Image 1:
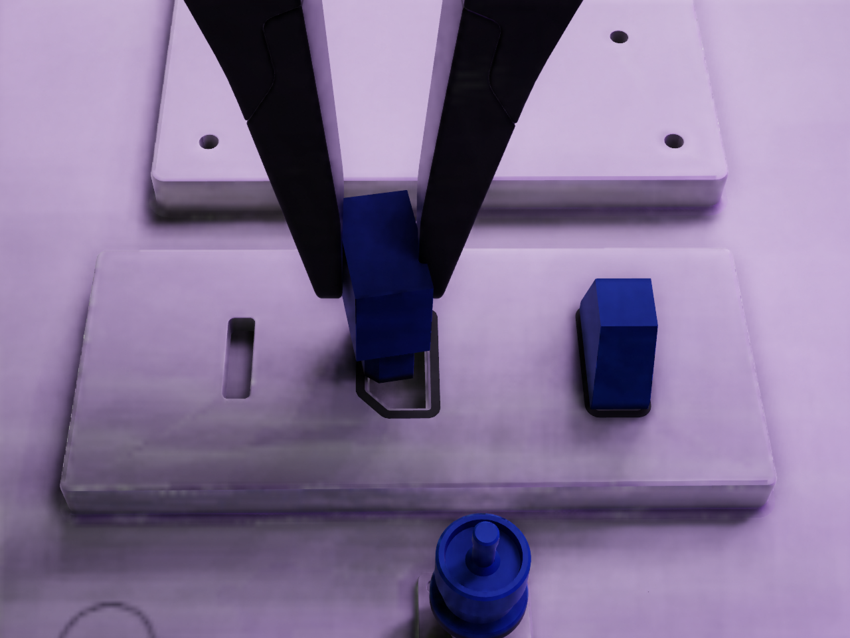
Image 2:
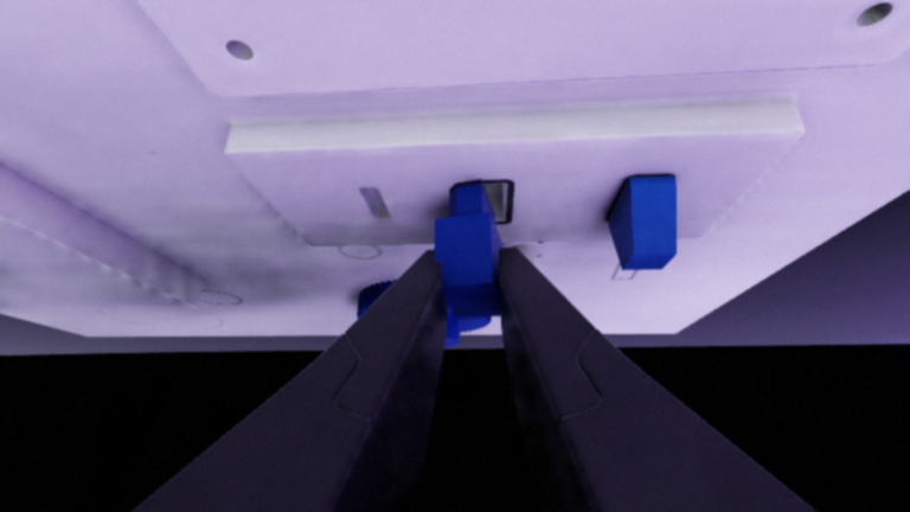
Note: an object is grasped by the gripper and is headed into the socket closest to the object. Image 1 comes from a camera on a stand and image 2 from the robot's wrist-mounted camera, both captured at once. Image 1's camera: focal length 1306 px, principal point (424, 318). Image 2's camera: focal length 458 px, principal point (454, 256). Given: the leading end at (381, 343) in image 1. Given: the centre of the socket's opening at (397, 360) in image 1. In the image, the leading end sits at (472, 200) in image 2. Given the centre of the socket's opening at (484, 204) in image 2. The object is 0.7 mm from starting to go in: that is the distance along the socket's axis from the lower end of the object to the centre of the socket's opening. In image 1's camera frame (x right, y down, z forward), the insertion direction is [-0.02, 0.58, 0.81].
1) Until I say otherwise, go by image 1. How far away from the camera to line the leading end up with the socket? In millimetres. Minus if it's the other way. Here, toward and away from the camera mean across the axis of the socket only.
-3

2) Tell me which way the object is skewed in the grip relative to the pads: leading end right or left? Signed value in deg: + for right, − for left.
0

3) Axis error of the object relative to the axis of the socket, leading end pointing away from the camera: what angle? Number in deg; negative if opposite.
-3

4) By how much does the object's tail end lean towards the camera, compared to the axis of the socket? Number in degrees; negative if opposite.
-3

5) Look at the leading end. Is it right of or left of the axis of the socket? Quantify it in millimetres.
3 mm left

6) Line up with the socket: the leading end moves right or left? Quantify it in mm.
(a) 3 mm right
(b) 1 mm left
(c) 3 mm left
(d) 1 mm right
a

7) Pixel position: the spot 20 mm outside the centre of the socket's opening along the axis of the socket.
(397, 291)

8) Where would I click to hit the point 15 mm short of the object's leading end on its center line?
(381, 287)

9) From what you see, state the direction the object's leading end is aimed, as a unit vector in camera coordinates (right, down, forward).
[-0.03, 0.62, 0.78]

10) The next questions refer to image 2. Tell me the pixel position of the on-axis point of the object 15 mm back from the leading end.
(473, 256)

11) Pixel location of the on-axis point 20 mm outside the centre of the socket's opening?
(485, 280)

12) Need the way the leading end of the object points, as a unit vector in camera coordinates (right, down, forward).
[0.00, -0.90, 0.43]

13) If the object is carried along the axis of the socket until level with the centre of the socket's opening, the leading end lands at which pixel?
(472, 198)

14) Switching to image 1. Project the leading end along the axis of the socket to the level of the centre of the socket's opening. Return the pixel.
(381, 345)

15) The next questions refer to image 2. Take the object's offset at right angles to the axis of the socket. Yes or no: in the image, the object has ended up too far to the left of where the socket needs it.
Yes

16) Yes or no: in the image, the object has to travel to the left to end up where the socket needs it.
No

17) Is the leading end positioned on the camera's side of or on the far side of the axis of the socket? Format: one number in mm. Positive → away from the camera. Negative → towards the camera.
-3
